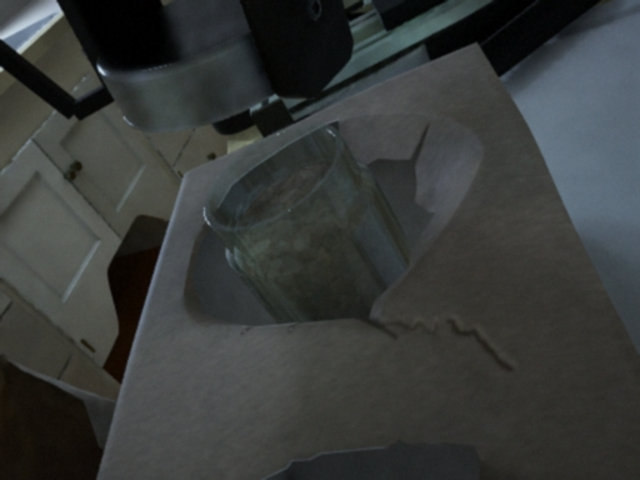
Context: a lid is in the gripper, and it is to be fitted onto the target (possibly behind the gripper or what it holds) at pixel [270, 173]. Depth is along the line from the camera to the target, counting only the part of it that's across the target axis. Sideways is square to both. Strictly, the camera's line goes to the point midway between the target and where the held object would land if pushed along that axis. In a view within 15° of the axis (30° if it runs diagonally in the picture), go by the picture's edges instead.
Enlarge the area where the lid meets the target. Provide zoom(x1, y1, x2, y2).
zoom(0, 0, 340, 340)
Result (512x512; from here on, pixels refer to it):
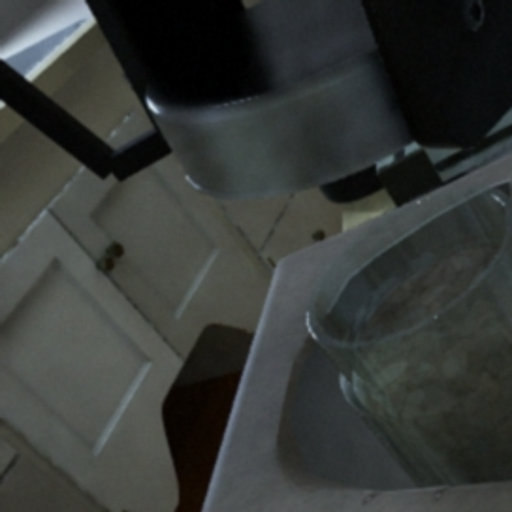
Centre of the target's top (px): (407, 261)
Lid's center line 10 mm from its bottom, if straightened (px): (291, 54)
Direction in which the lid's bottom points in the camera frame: [0.29, 0.73, 0.62]

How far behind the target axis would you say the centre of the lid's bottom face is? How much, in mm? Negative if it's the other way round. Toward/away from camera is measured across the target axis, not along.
+1

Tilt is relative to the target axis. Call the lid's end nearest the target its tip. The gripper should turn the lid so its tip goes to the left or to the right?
So the tip goes to the right.

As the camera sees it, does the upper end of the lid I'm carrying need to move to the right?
No
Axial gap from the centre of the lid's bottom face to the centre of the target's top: 26 mm
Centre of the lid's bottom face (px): (330, 115)
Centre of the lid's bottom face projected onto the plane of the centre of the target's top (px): (418, 249)
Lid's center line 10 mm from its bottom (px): (302, 49)
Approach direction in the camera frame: [0.45, 0.68, 0.58]
